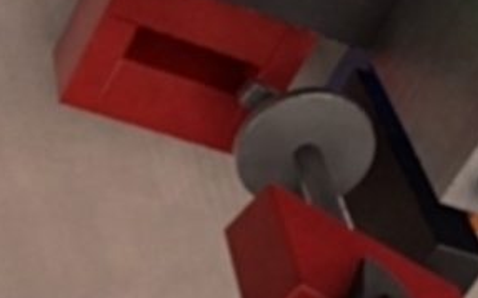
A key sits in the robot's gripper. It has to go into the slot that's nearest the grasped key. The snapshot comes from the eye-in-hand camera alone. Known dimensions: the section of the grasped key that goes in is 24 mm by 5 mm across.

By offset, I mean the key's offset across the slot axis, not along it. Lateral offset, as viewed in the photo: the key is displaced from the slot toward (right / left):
Right

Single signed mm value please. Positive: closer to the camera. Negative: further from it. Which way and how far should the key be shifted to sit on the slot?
7

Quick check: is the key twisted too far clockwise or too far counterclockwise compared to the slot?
clockwise

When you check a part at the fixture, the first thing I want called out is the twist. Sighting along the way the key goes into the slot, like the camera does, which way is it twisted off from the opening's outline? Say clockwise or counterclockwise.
clockwise
